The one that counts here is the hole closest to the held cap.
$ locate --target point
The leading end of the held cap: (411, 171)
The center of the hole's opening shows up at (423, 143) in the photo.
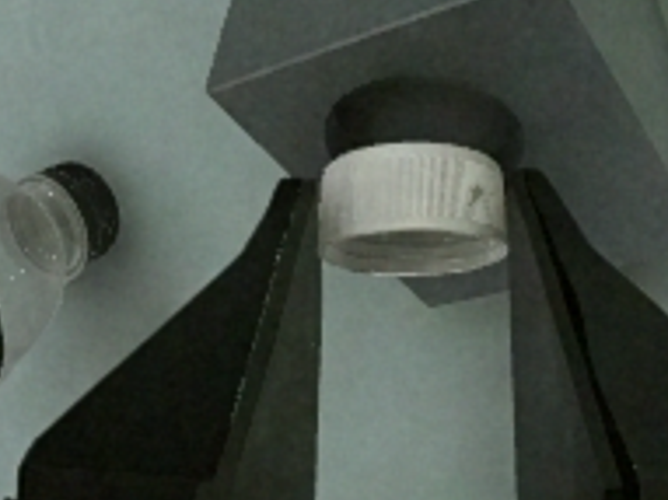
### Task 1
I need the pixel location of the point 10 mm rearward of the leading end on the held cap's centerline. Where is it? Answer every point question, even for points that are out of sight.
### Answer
(412, 230)
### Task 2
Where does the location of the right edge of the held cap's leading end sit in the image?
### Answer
(500, 170)
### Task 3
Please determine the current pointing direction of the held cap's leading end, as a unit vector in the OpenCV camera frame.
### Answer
[-0.02, -0.92, 0.40]
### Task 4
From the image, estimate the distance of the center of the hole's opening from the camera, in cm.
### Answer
16.5 cm
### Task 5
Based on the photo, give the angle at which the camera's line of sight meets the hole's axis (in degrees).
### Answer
52°
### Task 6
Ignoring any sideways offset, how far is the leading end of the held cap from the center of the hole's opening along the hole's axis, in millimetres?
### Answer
6.0 mm
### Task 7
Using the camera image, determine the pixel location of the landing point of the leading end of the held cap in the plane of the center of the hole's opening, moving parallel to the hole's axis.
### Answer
(414, 142)
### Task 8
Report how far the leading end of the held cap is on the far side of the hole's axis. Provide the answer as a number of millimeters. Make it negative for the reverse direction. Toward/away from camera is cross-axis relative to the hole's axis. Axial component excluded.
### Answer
-0.1
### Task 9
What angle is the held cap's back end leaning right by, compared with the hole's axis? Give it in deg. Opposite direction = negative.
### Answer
+6
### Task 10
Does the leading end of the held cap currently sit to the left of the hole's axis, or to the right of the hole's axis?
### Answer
left
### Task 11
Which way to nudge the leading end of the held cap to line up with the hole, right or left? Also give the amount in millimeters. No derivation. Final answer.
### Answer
right, 1.6 mm
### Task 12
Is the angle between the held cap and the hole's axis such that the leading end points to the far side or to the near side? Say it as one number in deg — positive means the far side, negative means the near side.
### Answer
-18
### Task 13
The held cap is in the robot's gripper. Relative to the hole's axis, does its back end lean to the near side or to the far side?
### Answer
far side
